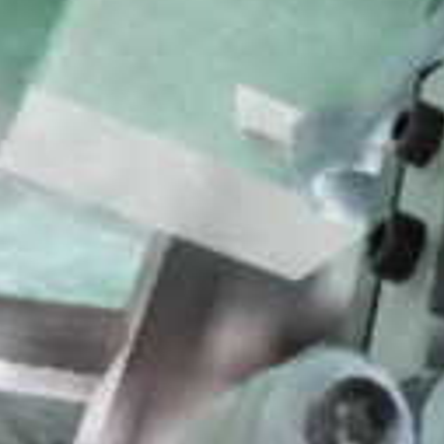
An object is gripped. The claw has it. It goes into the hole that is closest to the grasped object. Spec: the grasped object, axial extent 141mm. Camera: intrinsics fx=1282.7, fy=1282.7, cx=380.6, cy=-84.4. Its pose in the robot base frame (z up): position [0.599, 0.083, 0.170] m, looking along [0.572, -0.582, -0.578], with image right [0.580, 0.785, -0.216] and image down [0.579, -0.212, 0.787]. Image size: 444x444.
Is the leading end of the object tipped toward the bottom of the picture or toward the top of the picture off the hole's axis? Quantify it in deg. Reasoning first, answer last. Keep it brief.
Leading end at (328, 203)
10 mm back along its center line: (360, 169)
If it were straight, that would be at (356, 181)
The difference has a component of 12.8 px toward the top of the picture
At about 7.13 px/mm, that's 12.8 / 7.13 = 1.8 mm
Its rear end leans asin(1.8 / 10) = 10° that way, so its leading end points toward the bottom of the picture
Answer: down, 10 degrees

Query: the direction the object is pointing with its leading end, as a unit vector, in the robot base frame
[0.45, -0.87, 0.19]

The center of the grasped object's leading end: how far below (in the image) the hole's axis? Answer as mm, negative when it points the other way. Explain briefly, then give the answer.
Leading end at (328, 203), hole at (292, 134)
Gap along the axis ≈ 13.5 mm
Pushed straight in, it lands at (294, 229)
Its miss has a component of 94.4 px toward the bottom of the picture
Scale that way ≈ 6.36 px/mm
Offset = 94.4 / 6.36 = 14.8 mm
Answer: 14.8

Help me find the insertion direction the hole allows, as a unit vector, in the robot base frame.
[0.49, -0.87, 0.00]

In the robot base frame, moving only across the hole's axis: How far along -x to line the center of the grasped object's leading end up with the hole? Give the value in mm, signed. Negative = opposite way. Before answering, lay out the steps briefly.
Move right ≈ -0.9 mm, along [0.85, 0.47, -0.24]
Move toward the bottom of the picture ≈ -14.8 mm, along [0.21, 0.11, 0.97]
x: -0.9 × 0.85 + -14.8 × 0.21 = -3.9 mm
Answer: 3.9
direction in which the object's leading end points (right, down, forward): [-0.46, 0.60, 0.65]
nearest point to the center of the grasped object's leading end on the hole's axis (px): (325, 103)
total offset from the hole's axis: 14.9 mm
